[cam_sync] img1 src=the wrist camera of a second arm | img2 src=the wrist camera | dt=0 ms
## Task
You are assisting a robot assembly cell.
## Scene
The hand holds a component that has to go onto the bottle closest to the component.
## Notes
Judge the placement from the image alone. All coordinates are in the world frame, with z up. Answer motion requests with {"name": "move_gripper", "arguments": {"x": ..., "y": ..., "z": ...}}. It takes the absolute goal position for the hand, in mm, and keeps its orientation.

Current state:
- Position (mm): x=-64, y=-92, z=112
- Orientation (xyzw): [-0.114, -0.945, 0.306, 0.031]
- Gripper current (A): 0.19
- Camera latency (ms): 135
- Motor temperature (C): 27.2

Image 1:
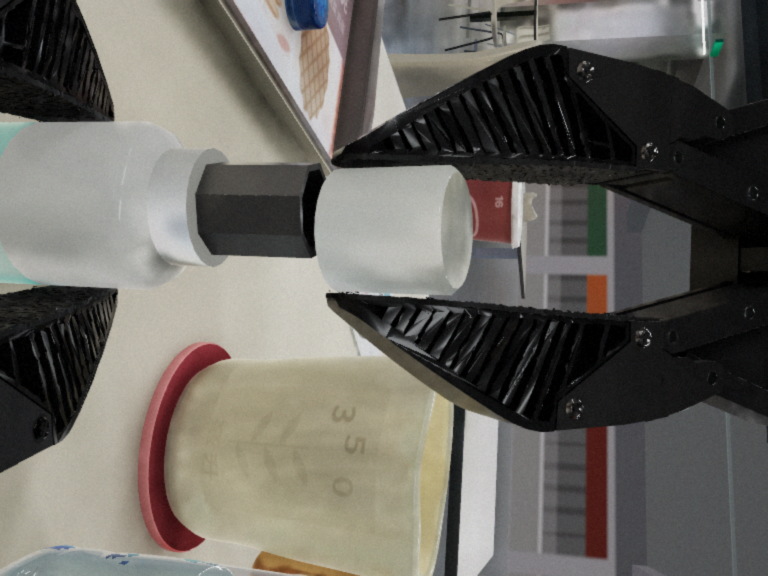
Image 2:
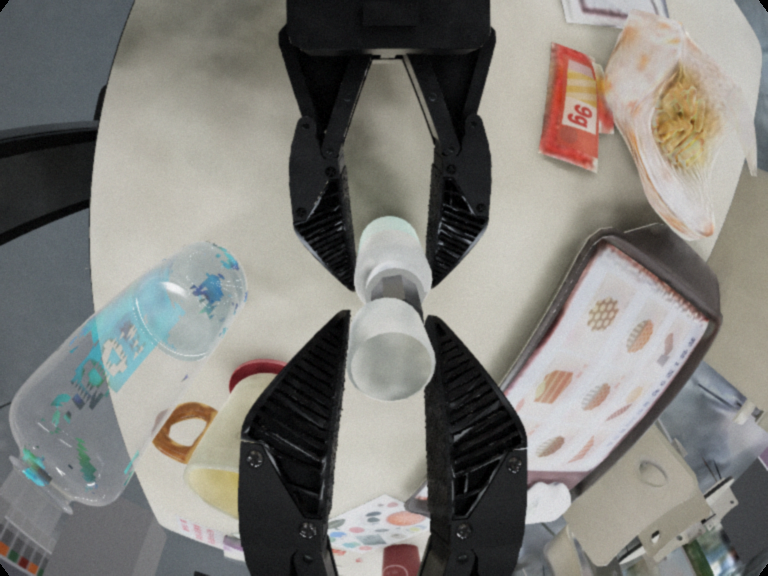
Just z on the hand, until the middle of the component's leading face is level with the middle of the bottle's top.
{"name": "move_gripper", "arguments": {"x": -64, "y": -92, "z": 106}}

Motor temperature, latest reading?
27.2 C
